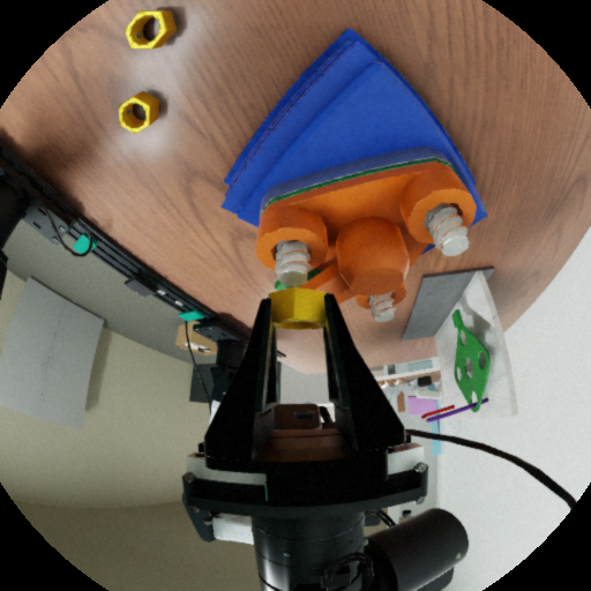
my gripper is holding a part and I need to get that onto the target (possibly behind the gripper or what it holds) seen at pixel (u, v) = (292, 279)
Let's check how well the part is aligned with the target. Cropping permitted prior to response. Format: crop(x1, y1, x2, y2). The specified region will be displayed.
crop(240, 240, 360, 360)
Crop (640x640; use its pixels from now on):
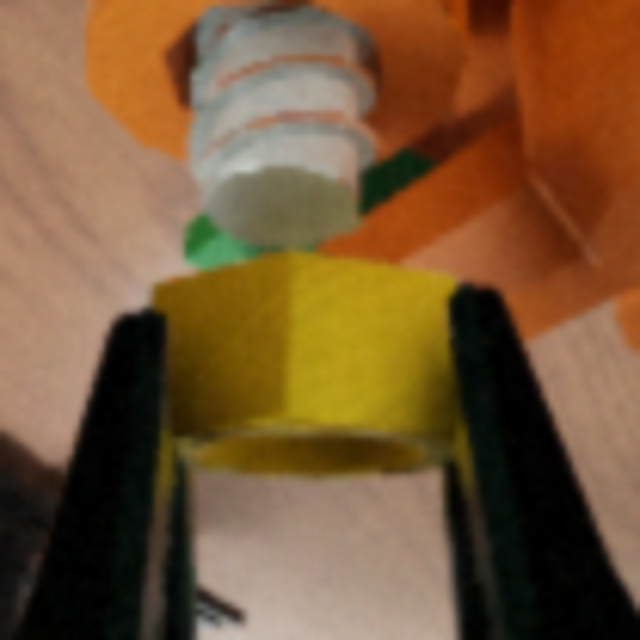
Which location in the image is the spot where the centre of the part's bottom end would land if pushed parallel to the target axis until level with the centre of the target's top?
(311, 229)
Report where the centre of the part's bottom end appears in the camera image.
(311, 302)
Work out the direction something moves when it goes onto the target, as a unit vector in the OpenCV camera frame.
[0.01, -0.87, 0.49]
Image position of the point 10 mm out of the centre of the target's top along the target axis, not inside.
(279, 293)
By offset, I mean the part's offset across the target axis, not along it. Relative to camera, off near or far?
Far
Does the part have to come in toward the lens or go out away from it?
in
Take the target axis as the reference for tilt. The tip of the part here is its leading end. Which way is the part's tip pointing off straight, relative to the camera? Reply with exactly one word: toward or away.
toward
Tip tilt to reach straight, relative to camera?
12° away from the camera.
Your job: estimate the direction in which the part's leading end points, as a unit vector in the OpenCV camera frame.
[0.01, -0.95, 0.30]
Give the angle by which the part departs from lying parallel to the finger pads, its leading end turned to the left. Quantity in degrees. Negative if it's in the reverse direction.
-3
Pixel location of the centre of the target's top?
(280, 209)
